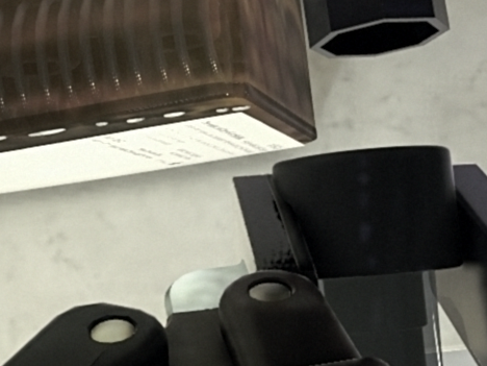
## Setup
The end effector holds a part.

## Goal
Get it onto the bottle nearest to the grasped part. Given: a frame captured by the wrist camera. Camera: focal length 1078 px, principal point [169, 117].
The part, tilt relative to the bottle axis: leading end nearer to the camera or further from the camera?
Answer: Nearer
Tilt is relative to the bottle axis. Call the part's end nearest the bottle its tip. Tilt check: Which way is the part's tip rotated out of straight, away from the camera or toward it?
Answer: The tip is rotated 4° toward the camera.
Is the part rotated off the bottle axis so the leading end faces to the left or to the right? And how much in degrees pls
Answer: 2 deg right
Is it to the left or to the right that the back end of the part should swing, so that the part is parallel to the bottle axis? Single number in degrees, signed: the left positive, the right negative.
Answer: -2
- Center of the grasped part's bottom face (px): [359, 156]
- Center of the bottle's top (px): [378, 39]
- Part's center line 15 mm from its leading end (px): [370, 258]
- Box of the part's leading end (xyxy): [271, 144, 450, 166]
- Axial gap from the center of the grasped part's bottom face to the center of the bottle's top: 17.1 mm
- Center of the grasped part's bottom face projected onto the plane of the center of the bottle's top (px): [342, 44]
